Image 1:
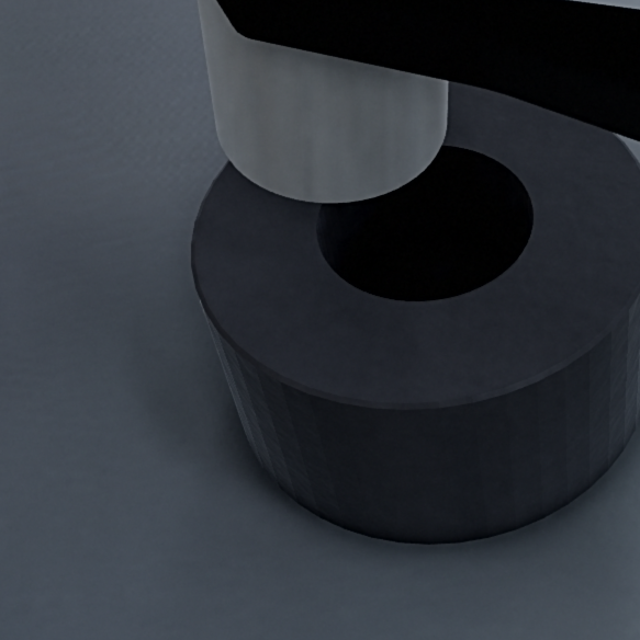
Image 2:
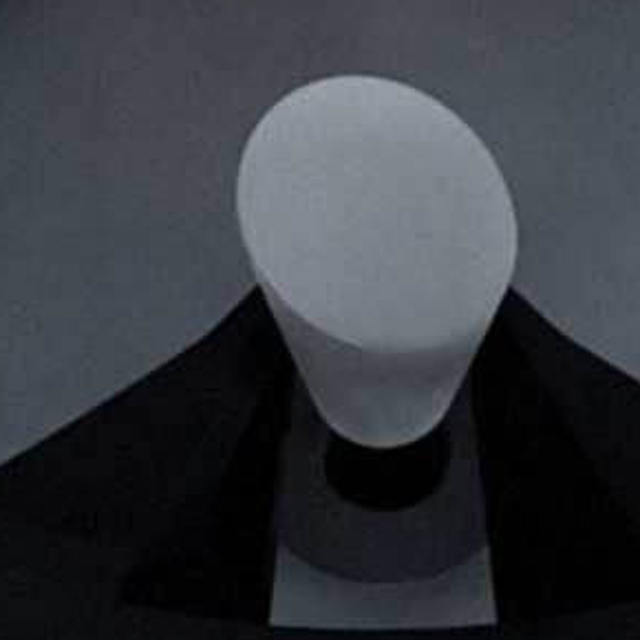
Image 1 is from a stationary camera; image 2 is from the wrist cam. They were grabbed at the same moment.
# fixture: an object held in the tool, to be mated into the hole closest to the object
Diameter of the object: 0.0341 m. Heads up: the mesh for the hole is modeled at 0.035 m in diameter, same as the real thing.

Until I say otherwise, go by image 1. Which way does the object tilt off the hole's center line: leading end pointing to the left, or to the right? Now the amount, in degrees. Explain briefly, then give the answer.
Leading end at (333,126)
10 mm back along its center line: (330,75)
If it were straight, that would be at (323,74)
The difference has a component of 7.1 px to the right
At about 6.96 px/mm, that's 7.1 / 6.96 = 1.0 mm
Its top leans asin(1.0 / 10) = 6° that way, so its leading end points to the left
Answer: 6° left
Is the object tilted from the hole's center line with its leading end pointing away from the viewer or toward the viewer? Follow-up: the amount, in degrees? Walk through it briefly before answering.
Leading end at (333,126)
10 mm back along its center line: (330,75)
If it were straight, that would be at (323,74)
The difference has a component of 1.0 px toward the viewer
At about 4.41 px/mm, that's 1.0 / 4.41 = 0.2 mm
Its top leans asin(0.2 / 10) = 1° that way, so its leading end points away from the viewer
Answer: 1° away
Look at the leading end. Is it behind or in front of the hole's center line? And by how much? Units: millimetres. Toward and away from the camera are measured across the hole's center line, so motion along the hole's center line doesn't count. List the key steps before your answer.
Image 1: leading end at (333,126), hole at (425,219)
Image 2: leading end at (382,380), hole at (384,446)
Let g be the gap along the axis, d the offset away from image 1's camera, and s the offset to the right in image 1
s ≈ -11.7 mm
In image 1 it looks 15.6 mm out along the axis: 0.7 g + 0.71 d + 0.03 s = 15.6
In image 2 it looks -0.3 mm across the axis (right is positive): 0.95 d + 0.3 s = -0.3
Solving: g = 19.4 mm, d = 3.4 mm
Answer: 3.4 mm behind
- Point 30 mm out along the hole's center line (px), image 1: (405,74)
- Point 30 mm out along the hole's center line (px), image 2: (384,414)
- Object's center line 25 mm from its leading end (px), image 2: (383,350)
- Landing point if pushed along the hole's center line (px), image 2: (383,403)
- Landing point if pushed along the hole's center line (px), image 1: (350,215)
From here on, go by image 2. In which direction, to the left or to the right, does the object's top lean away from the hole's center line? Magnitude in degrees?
0°
